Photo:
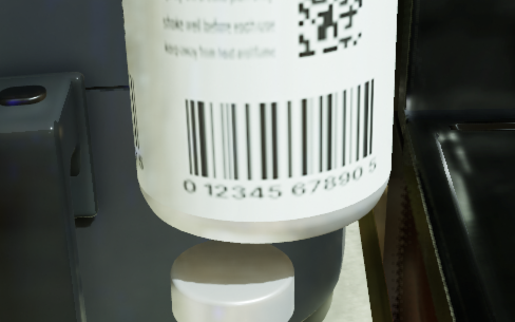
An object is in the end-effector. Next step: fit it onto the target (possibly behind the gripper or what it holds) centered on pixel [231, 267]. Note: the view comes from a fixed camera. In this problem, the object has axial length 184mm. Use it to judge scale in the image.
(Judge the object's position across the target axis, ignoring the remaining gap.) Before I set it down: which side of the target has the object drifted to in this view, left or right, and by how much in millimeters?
Right, 6.7 millimeters
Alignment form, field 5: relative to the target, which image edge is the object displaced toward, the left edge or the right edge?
Right edge
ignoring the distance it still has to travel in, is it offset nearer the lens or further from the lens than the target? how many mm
further from the lens, 13.2 mm
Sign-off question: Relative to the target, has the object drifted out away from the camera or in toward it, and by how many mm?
Out away from the camera, 13.2 mm
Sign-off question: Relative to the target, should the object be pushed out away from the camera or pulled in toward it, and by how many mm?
In toward the camera, 13.2 mm
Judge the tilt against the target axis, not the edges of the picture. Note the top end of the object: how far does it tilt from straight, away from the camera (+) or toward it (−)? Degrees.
3°
